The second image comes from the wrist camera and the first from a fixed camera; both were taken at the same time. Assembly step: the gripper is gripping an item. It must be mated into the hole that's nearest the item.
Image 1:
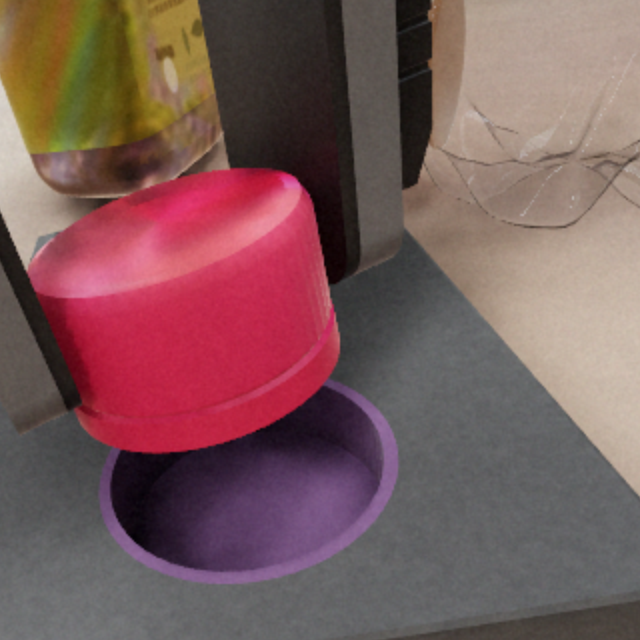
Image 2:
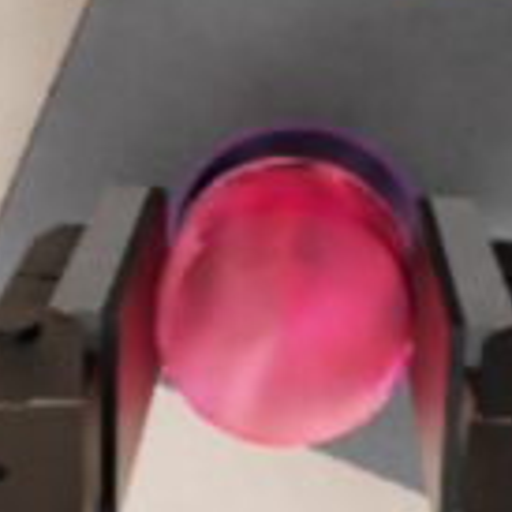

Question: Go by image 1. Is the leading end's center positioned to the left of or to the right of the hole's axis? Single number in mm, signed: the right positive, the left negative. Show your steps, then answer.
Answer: Leading end at (201, 364), hole at (239, 459)
Gap along the axis ≈ 13.7 mm
Pushed straight in, it lands at (225, 453)
Its miss has a component of 11.8 px to the left
Scale that way ≈ 8.23 px/mm
Offset = 11.8 / 8.23 = 1.4 mm
Answer: -1.4

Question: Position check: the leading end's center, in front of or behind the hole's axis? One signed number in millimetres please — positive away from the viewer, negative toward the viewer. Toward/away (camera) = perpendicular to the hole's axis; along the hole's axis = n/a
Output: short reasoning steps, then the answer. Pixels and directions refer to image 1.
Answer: Image 1: leading end at (201, 364), hole at (239, 459)
Image 2: leading end at (288, 275), hole at (295, 248)
Let g be the gap along the axis, d the offset away from image 1's camera, and s the offset to the right in image 1
s ≈ -1.4 mm
In image 1 it looks 11.3 mm out along the axis: 0.74 g + 0.67 d + 0.01 s = 11.3
In image 2 it looks 3.3 mm out along the axis: 0.38 g - 0.87 d + 0.31 s = 3.3
Solving: g = 13.7 mm, d = 1.7 mm
Answer: 1.7

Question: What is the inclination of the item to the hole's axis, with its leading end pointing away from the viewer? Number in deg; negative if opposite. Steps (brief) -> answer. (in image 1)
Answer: If it were straight, the item would be seen about 57° from end-on
It's seen about 60° from end-on
Its tail end leans 60 - 57 = 3° away from the viewer, so its leading end points toward the viewer
Answer: -3
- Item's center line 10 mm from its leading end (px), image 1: (176, 284)
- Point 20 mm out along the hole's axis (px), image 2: (293, 314)
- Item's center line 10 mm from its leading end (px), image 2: (285, 306)
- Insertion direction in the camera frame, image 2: [0.03, -0.17, 0.99]
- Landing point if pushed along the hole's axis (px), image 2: (289, 233)

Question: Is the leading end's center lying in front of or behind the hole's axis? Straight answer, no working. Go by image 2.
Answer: In front
